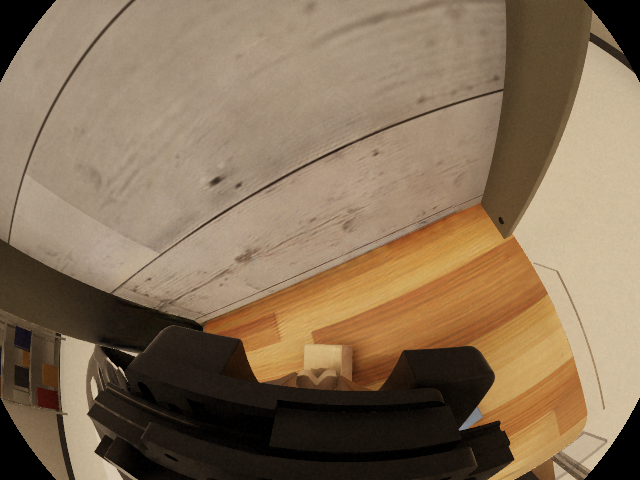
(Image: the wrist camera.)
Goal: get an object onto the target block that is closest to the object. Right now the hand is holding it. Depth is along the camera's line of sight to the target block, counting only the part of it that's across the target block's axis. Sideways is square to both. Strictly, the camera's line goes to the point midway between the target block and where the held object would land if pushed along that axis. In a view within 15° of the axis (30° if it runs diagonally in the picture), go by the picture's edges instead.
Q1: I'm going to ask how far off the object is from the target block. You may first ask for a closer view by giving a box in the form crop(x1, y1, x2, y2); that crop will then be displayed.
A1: crop(270, 330, 400, 460)
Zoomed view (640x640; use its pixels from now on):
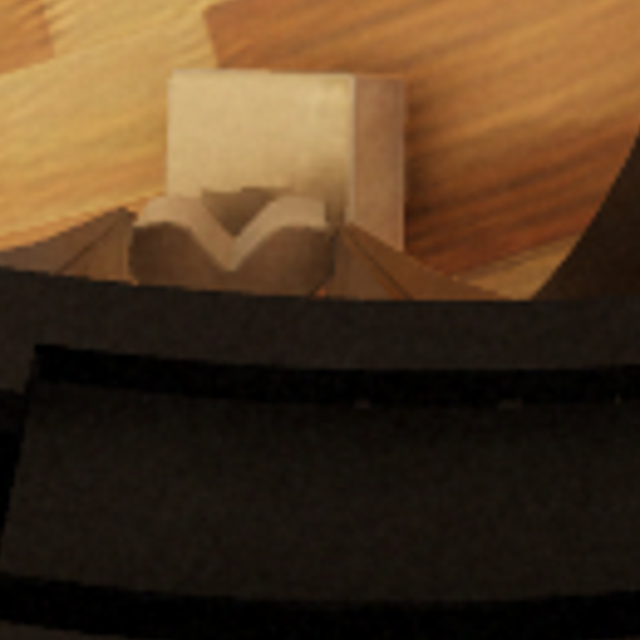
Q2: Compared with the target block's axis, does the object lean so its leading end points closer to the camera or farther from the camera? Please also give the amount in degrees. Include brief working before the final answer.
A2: Leading end at (232, 279)
10 mm back along its center line: (230, 294)
If it were straight, that would be at (203, 287)
The difference has a component of 22.9 px closer to the camera
At about 6.83 px/mm, that's 22.9 / 6.83 = 3.4 mm
Its rear end leans asin(3.4 / 10) = 20° that way, so its leading end points farther from the camera
Answer: Farther, 20°
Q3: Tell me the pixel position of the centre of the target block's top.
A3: (254, 170)
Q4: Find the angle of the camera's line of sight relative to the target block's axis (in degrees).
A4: 22°
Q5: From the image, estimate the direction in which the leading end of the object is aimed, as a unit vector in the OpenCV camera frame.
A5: [0.01, 0.37, 0.93]
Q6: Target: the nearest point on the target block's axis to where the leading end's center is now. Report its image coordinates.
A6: (234, 172)
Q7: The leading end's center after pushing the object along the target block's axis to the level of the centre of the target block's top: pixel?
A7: (251, 273)
